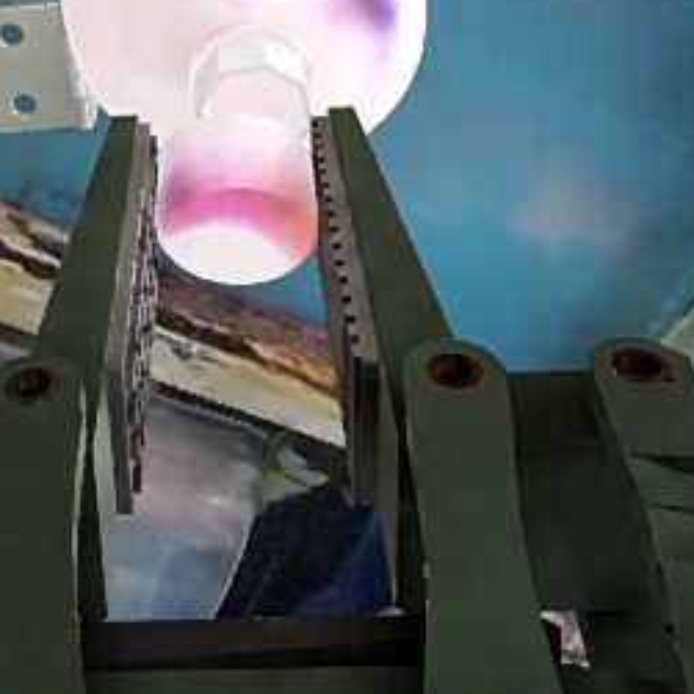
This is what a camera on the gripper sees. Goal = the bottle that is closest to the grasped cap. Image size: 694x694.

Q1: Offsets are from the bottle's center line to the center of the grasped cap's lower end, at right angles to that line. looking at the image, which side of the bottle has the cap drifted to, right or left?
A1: left
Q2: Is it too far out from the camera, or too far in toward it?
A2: Too far out from the camera, 3.0 mm.
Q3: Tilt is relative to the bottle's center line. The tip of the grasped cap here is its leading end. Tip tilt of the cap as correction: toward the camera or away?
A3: As correction, the tip should be tilted 14° away from the camera.
